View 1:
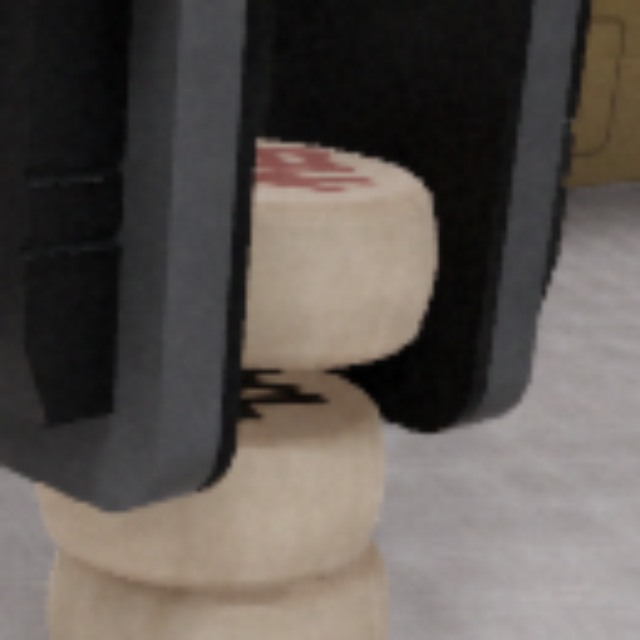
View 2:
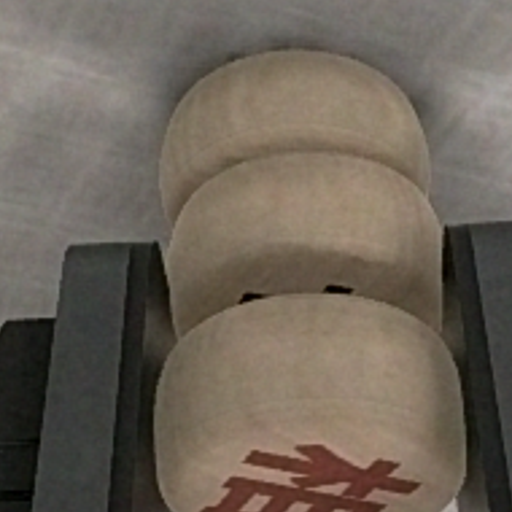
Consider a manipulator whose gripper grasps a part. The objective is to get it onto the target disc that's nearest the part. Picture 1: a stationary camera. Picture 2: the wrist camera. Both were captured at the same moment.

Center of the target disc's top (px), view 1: (215, 390)
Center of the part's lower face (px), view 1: (248, 324)
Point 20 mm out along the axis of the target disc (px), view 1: (232, 102)
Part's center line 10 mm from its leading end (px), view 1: (258, 179)
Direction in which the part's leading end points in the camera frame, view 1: [-0.09, 0.94, 0.34]
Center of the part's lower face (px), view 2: (307, 369)
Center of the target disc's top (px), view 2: (310, 330)
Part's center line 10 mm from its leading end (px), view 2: (312, 483)
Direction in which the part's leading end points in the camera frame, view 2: [-0.04, -0.76, 0.64]
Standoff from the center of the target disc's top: 5.3 mm
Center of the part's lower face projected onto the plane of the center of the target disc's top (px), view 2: (304, 314)
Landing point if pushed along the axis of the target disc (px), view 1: (243, 398)

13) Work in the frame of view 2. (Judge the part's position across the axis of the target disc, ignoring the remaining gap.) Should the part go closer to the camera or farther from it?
Farther

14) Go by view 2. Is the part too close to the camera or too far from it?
Too close
